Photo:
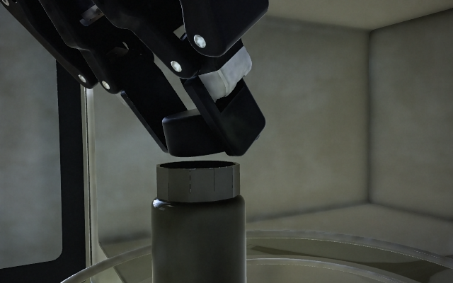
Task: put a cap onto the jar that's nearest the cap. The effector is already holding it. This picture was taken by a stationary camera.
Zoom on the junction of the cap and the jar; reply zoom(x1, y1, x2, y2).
zoom(110, 50, 330, 270)
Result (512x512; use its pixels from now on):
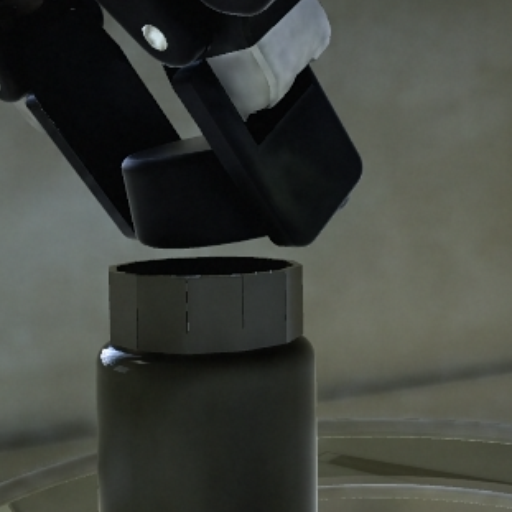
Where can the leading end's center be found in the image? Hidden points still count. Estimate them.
(245, 221)
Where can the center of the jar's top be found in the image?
(204, 265)
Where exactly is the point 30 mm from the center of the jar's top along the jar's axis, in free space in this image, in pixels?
(201, 108)
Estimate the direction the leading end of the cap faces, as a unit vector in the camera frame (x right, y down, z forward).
[0.18, 0.97, 0.17]
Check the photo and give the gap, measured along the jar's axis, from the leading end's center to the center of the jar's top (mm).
7.9 mm
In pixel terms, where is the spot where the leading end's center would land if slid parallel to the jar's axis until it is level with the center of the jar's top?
(245, 261)
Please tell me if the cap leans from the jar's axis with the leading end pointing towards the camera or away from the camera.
away
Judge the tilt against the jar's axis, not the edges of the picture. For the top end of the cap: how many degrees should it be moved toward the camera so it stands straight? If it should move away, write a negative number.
-7°
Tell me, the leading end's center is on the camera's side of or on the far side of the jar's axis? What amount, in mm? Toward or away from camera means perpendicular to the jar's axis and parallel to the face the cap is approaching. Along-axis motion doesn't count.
Can't tell exactly from this view: probably between 2.0 mm to the far side and 15.0 mm to the far side. I'd look again from closer, or from another side.
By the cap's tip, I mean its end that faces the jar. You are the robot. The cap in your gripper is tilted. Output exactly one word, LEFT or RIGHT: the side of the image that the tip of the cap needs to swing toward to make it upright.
LEFT
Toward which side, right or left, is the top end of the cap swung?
left
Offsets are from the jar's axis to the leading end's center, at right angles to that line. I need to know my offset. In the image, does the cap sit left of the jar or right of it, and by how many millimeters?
Right of it, 8.0 mm
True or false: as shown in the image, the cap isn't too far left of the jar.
True
